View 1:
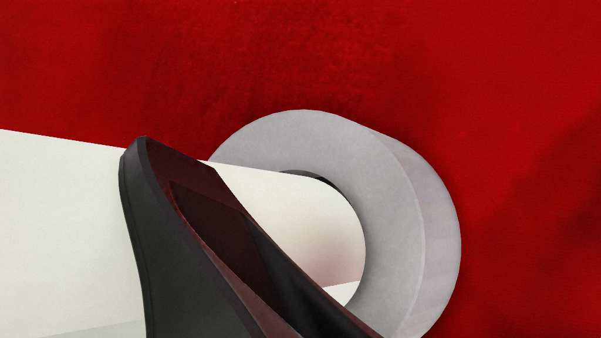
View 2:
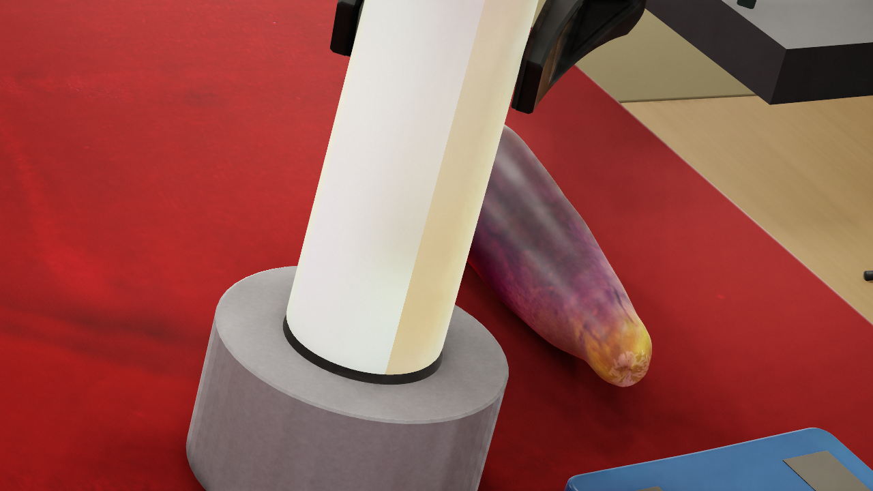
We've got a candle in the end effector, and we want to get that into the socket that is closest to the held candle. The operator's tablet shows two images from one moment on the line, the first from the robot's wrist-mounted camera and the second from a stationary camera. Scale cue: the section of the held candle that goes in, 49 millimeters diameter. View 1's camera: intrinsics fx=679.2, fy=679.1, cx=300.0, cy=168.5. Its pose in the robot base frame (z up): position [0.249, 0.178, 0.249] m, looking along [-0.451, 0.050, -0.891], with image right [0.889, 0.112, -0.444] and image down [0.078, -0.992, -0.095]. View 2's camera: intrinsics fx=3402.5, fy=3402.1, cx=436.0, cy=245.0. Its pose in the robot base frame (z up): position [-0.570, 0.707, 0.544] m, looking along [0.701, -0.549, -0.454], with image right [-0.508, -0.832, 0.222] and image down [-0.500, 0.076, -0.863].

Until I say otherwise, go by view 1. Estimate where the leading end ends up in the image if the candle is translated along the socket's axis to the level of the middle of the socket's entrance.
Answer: x=298, y=249
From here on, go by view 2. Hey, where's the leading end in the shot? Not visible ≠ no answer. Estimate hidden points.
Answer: x=363, y=334
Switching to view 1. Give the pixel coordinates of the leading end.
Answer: x=297, y=249
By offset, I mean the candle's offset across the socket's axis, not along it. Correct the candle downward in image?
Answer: No
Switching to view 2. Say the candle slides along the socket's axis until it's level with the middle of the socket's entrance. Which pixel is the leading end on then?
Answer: x=363, y=335
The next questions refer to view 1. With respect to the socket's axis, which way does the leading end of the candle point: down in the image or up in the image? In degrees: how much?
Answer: 1 deg up
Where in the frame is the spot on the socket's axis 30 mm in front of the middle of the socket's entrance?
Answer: x=244, y=244
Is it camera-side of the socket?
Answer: Yes.
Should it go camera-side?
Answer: No.
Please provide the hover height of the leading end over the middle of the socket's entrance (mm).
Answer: 0
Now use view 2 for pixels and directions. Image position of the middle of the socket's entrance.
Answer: x=363, y=340
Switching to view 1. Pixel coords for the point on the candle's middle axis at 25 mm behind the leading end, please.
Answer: x=259, y=252
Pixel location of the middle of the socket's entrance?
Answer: x=291, y=244
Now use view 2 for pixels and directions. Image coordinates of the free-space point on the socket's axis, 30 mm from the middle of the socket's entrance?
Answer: x=384, y=254
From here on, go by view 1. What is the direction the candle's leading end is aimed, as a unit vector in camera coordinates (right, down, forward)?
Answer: [0.44, 0.08, 0.89]
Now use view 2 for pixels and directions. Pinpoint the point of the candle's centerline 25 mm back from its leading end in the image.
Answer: x=381, y=262
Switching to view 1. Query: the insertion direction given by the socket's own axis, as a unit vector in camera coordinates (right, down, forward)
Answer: [0.44, 0.09, 0.89]
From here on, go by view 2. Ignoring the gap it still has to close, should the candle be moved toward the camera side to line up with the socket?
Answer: Yes
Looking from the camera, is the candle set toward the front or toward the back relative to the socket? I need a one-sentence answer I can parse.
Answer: It is set toward the back.
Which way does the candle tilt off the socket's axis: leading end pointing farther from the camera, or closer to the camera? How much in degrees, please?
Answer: 1 deg closer
